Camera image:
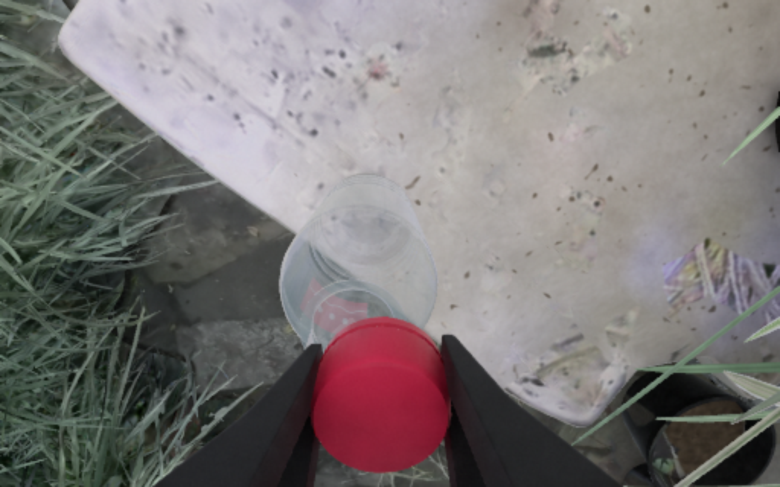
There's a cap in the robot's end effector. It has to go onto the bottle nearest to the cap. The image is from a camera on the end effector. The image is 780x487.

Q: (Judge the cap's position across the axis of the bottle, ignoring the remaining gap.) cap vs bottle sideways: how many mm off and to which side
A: 9 mm, right

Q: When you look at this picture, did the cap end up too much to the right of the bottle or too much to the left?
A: right

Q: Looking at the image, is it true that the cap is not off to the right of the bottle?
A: No

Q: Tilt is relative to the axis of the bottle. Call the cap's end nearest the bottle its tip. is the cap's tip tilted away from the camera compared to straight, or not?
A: no
